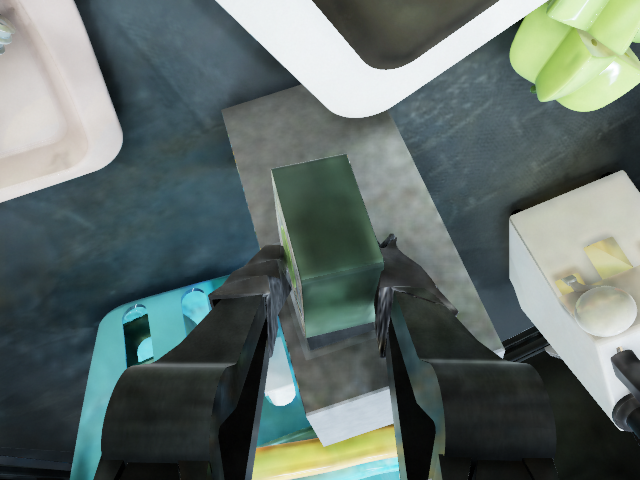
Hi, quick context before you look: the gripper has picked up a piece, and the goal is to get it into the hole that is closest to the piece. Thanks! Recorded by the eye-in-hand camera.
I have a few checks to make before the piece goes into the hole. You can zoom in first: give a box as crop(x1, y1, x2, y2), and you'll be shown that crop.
crop(220, 190, 430, 400)
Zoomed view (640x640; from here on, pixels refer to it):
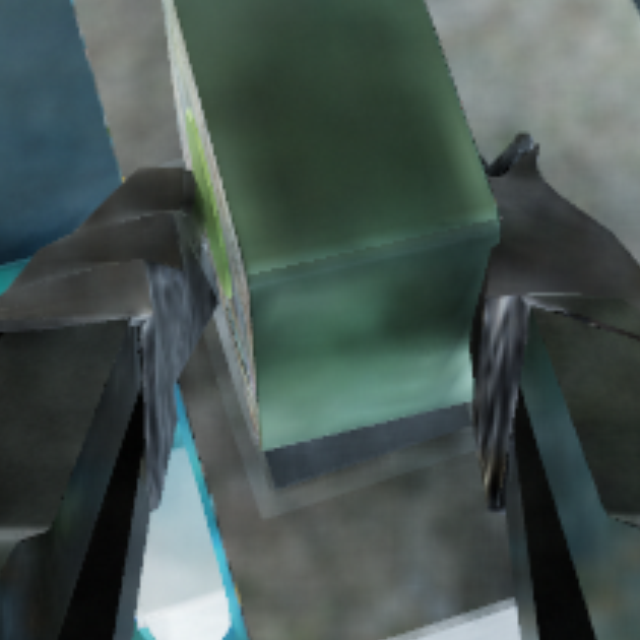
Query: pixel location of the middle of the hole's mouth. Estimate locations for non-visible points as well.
(323, 294)
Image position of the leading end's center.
(320, 268)
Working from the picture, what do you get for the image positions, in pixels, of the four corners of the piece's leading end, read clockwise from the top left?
(180, 142), (374, 99), (473, 406), (261, 457)
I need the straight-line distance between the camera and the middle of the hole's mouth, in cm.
20.1 cm
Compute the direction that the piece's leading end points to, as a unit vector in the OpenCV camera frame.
[0.01, 0.52, 0.86]
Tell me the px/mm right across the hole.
9.5
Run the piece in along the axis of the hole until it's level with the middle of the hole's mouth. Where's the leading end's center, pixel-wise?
(327, 291)
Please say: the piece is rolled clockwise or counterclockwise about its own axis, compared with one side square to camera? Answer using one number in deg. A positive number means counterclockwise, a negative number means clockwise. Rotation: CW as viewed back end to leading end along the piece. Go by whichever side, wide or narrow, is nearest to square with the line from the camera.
+14.2
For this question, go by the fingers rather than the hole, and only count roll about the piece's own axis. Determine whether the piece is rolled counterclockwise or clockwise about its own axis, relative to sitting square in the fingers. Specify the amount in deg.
15.1 degrees counterclockwise
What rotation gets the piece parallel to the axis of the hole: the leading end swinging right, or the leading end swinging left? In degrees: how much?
7.3 degrees right
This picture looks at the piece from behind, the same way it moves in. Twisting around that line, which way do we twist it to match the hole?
Counterclockwise.
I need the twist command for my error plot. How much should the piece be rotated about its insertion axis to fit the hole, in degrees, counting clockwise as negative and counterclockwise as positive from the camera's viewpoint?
2.0°
